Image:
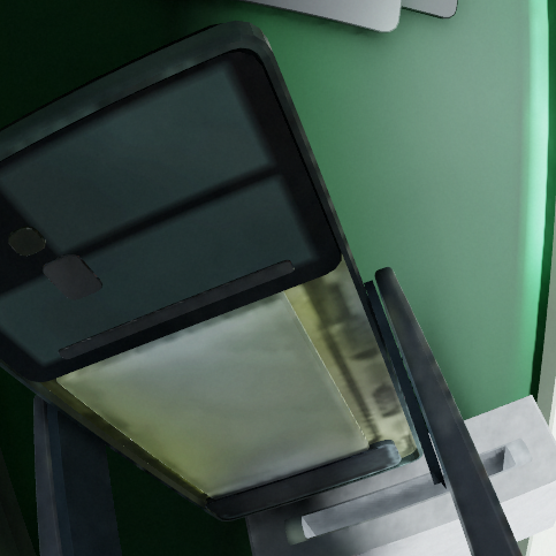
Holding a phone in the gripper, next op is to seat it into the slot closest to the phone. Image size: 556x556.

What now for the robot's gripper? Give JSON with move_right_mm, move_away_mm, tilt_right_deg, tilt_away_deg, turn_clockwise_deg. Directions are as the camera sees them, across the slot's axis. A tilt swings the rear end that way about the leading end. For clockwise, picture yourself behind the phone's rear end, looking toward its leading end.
{"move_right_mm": 27.7, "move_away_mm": -14.9, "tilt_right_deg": 5, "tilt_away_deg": 3, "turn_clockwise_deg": -1}
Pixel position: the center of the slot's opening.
(408,493)
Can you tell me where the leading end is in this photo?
(319,483)
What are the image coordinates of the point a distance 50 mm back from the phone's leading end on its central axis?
(272,430)
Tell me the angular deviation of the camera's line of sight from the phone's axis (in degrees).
24°
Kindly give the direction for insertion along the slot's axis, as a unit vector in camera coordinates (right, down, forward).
[0.24, 0.63, 0.74]
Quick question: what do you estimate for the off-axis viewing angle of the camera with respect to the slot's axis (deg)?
22°
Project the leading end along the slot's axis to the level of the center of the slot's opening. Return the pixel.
(321,487)
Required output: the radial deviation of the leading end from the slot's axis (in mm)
31.4 mm
